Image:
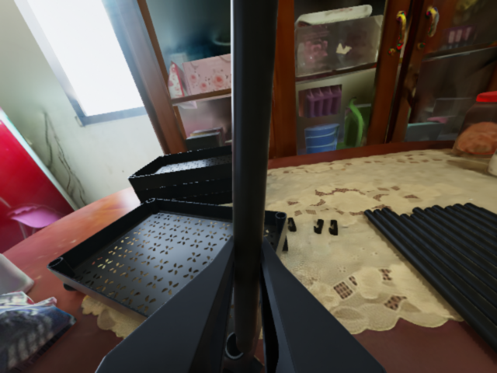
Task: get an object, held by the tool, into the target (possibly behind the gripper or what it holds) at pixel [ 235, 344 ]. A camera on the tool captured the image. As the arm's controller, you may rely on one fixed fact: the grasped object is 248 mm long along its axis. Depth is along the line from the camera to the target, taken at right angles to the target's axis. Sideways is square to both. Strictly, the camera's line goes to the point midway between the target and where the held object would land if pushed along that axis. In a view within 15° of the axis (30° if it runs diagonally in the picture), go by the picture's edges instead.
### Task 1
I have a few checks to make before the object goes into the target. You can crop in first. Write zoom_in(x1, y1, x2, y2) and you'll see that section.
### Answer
zoom_in(190, 273, 290, 373)
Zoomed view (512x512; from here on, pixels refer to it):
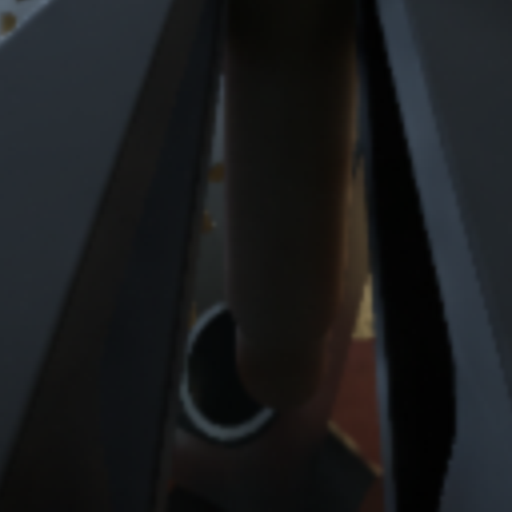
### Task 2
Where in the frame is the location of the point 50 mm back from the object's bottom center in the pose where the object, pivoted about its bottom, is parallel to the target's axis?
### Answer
(220, 162)
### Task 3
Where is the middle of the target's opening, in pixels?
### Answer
(234, 364)
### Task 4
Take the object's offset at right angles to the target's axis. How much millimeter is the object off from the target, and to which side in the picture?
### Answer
7 mm to the right
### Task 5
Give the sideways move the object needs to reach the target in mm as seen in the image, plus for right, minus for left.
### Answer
-7 mm
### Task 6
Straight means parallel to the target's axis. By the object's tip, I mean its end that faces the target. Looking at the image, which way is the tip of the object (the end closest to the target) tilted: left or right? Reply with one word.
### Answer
left
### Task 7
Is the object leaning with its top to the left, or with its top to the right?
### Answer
Top to the right
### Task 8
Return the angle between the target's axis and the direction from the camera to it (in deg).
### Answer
23.5 degrees
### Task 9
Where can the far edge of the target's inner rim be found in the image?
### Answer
(218, 315)
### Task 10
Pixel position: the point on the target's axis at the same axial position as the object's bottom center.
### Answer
(226, 342)
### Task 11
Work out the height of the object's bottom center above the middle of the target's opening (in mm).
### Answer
7 mm
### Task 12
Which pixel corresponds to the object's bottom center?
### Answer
(282, 355)
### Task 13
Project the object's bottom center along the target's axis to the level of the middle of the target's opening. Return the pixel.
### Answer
(289, 377)
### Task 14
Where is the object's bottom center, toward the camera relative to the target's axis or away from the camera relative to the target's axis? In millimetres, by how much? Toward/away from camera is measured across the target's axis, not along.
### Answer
toward, 6 mm
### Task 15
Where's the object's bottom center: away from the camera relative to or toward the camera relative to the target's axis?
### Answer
toward
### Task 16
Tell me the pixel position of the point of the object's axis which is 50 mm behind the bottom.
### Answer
(288, 118)
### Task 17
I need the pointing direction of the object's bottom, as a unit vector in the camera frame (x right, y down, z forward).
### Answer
[-0.02, 0.93, 0.36]
